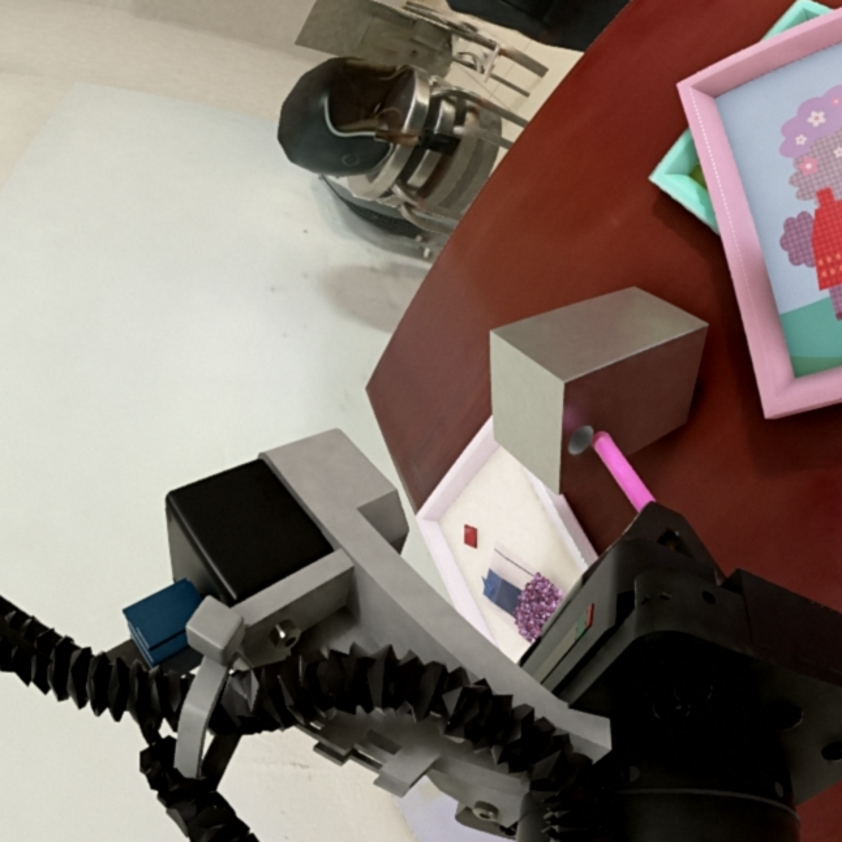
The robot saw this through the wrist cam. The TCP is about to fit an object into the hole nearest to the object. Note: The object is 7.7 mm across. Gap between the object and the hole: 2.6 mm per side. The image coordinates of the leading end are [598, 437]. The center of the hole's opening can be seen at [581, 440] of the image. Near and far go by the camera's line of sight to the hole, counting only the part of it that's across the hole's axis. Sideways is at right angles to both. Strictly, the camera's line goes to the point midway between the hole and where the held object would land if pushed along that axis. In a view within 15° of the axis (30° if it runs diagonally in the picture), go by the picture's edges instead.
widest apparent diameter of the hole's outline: 32 px
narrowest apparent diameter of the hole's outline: 18 px
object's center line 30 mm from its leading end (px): [636, 492]
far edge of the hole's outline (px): [588, 445]
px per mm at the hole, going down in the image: 2.5
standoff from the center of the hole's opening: 7 mm
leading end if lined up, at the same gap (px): [592, 448]
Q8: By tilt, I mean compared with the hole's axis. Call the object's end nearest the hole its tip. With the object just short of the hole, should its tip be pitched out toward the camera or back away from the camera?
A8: Out toward the camera
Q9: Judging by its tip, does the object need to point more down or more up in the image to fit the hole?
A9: down
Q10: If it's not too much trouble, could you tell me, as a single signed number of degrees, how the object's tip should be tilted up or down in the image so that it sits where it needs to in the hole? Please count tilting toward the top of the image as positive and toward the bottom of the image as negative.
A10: -15°
